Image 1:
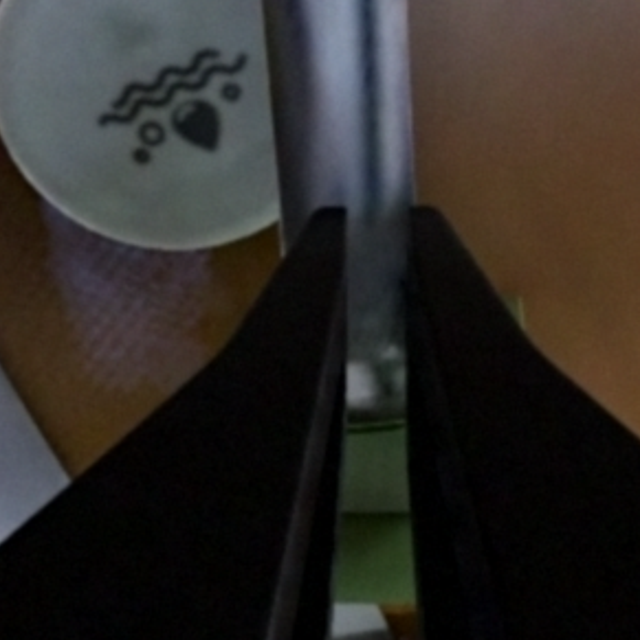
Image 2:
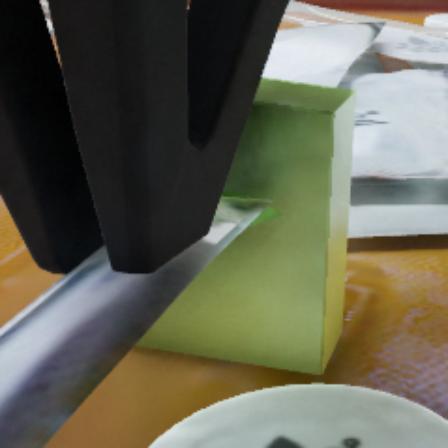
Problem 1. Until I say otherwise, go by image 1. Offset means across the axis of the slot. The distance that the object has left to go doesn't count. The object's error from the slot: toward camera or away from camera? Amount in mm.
Toward camera, 2.1 mm.
